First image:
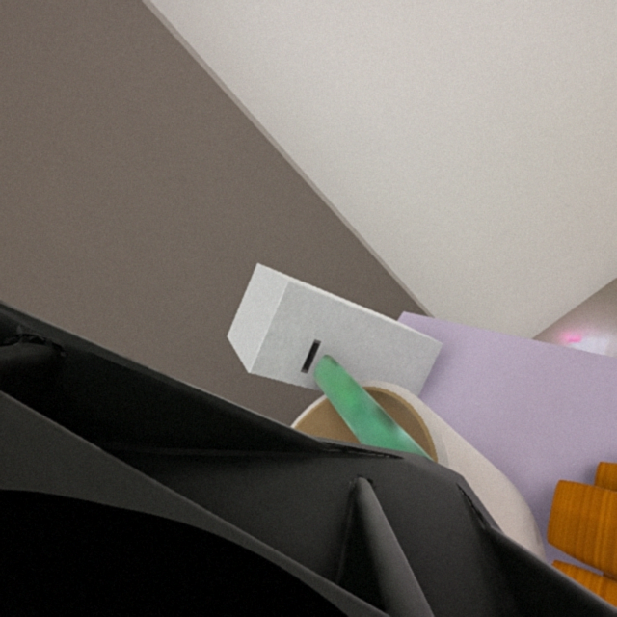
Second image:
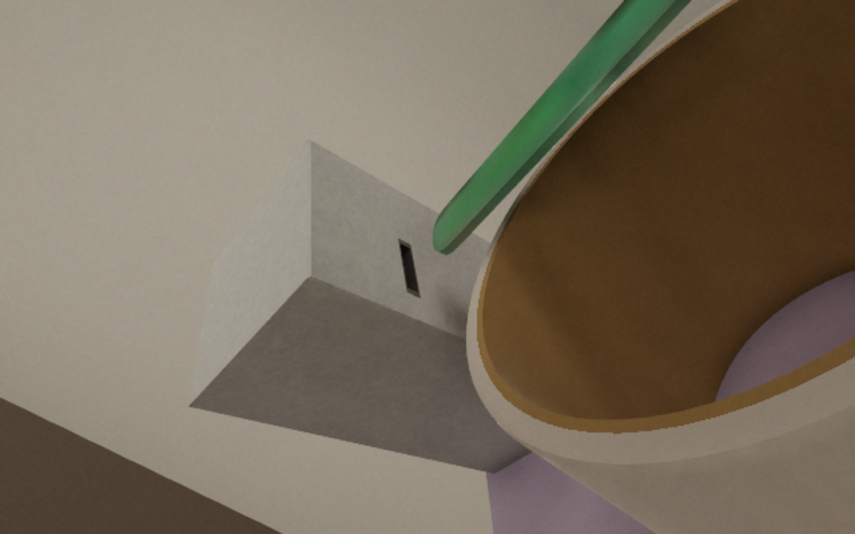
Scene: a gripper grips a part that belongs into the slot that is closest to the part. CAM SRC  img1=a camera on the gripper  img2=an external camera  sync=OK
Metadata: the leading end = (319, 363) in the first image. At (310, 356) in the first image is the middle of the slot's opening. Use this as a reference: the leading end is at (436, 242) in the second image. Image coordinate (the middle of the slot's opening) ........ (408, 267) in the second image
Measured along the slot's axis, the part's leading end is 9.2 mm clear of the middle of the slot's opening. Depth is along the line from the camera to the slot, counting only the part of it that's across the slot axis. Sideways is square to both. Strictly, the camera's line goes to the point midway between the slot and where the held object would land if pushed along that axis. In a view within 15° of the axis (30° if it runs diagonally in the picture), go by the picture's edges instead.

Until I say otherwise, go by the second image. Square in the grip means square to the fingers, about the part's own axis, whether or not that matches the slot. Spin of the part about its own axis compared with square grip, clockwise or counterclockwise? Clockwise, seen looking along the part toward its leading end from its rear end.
Clockwise
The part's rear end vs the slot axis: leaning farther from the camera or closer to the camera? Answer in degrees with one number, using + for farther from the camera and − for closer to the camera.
-5
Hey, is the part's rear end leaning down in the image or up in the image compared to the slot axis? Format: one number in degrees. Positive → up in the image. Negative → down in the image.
4
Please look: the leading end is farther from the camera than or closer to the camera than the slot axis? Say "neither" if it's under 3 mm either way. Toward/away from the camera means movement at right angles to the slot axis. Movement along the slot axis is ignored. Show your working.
The second image: leading end at (436, 242), slot at (408, 267)
The first image: leading end at (319, 363), slot at (310, 356)
Let g be the gap along the axis, d the offset away from the second image's camera, and s the offset downward in the second image
s ≈ 0.2 mm
In the second image it looks 8.1 mm out along the axis: 0.86 g + 0.5 d = 8.1
In the first image it looks -0.4 mm across the axis (down is positive): -0.97 d + 0.26 s = -0.4
Solving: g = 9.1 mm, d = 0.5 mm
So: neither
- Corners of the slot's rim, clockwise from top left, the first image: (314, 342), (319, 344), (307, 370), (302, 369)
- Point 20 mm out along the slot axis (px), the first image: (329, 373)
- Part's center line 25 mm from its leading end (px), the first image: (339, 387)
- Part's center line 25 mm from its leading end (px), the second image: (509, 162)
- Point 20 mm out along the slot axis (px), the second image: (468, 211)
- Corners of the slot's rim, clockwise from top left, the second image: (399, 243), (410, 248), (418, 292), (407, 287)
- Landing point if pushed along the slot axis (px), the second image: (410, 267)
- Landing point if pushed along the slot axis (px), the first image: (311, 356)
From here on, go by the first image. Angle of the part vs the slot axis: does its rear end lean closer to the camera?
Yes
